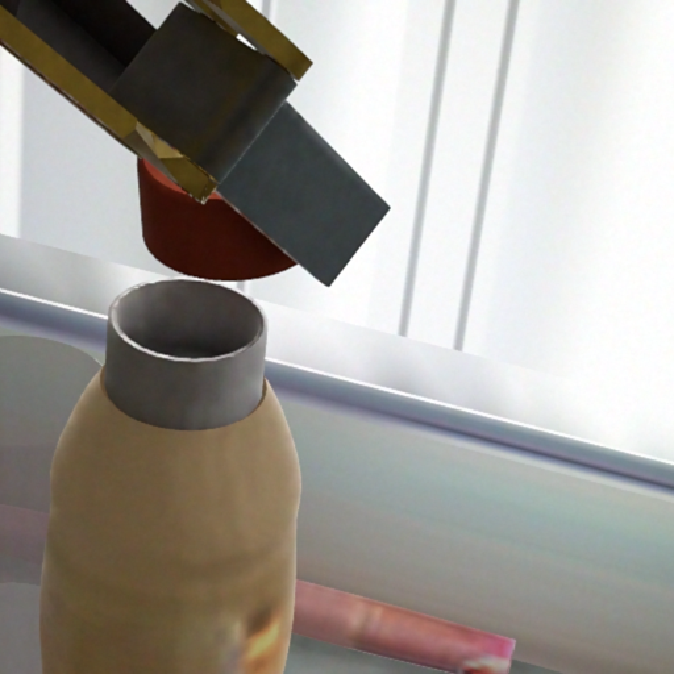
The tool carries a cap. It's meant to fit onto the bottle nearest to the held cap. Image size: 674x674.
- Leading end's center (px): [233, 227]
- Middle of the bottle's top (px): [188, 318]
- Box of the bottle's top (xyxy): [107, 276, 268, 363]
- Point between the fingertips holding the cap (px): [266, 181]
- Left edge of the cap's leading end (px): [142, 228]
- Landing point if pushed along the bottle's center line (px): [225, 317]
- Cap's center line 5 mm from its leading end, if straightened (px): [235, 207]
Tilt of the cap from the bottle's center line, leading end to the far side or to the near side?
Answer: Far side
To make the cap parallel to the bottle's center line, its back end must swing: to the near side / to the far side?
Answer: Far side
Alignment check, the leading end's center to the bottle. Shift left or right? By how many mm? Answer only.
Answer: 8.3 mm left
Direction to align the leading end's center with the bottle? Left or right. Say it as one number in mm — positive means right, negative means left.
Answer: -8.3
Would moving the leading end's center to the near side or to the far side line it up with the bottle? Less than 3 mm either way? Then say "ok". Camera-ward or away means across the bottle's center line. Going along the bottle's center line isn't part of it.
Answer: ok
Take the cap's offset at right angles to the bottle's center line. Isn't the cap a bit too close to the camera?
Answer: No
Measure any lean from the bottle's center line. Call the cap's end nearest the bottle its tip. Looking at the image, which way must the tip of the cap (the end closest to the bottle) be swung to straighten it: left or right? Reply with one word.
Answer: left
